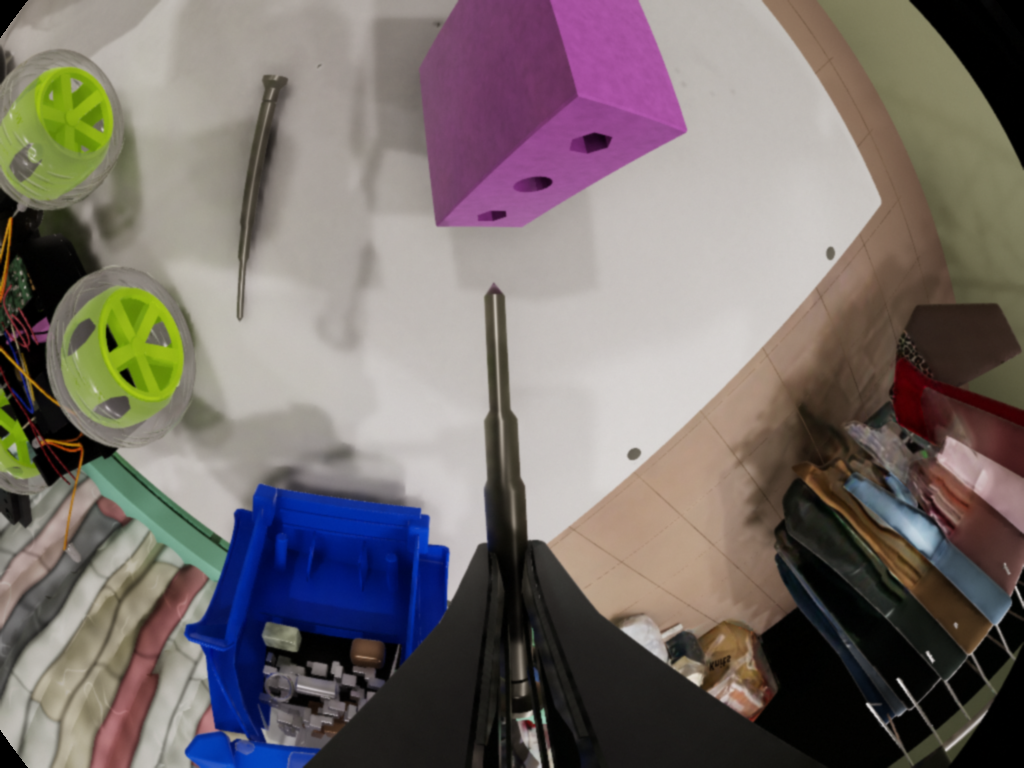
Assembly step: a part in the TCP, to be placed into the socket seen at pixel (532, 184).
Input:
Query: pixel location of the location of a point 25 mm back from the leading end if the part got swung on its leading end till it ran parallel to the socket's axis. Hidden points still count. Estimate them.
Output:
[510, 397]
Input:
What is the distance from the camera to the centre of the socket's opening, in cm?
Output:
9.6 cm
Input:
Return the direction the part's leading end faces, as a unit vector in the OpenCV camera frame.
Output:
[-0.05, -1.00, -0.01]
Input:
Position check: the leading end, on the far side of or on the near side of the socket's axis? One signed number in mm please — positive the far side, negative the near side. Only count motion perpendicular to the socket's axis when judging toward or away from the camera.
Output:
1.9
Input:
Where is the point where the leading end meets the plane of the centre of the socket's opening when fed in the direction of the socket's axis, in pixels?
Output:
[480, 196]
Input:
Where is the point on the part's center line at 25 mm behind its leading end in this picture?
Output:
[499, 398]
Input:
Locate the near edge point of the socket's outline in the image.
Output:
[532, 176]
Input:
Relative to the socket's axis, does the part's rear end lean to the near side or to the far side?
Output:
near side
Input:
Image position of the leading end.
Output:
[493, 282]
